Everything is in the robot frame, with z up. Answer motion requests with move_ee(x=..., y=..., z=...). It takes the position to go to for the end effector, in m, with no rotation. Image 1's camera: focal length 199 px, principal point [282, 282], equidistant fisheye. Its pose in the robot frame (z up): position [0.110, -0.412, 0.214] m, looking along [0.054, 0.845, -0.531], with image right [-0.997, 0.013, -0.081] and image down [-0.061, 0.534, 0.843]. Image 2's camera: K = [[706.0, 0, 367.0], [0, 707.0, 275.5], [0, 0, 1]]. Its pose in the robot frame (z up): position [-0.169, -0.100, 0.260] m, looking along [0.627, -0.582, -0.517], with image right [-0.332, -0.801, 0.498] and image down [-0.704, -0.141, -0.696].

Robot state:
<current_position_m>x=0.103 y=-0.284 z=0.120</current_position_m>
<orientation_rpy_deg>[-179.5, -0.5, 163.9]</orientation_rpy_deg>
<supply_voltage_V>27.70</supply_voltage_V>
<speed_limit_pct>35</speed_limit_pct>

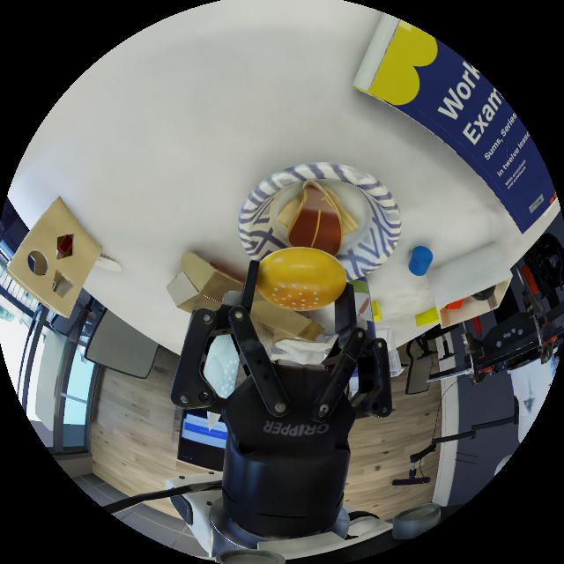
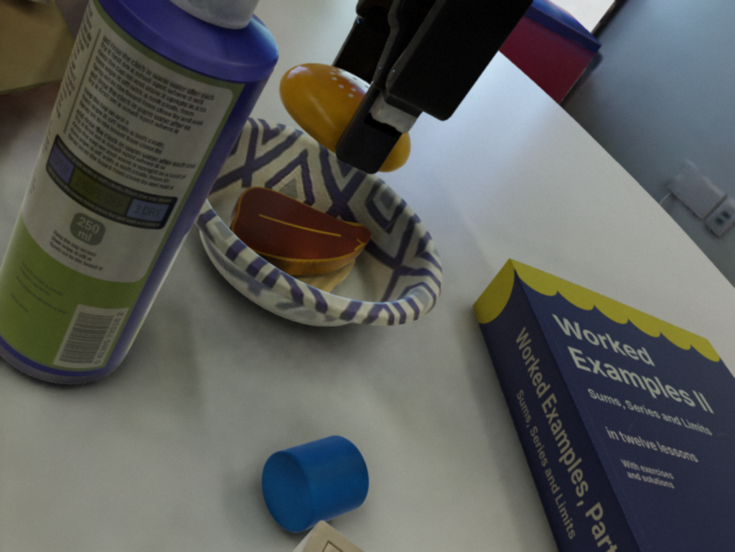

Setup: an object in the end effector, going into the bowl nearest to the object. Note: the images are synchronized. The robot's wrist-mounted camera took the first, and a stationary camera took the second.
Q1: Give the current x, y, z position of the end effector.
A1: x=0.103 y=-0.284 z=0.120

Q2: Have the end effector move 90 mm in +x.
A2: move_ee(x=0.193, y=-0.284, z=0.120)

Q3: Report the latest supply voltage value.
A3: 27.70 V
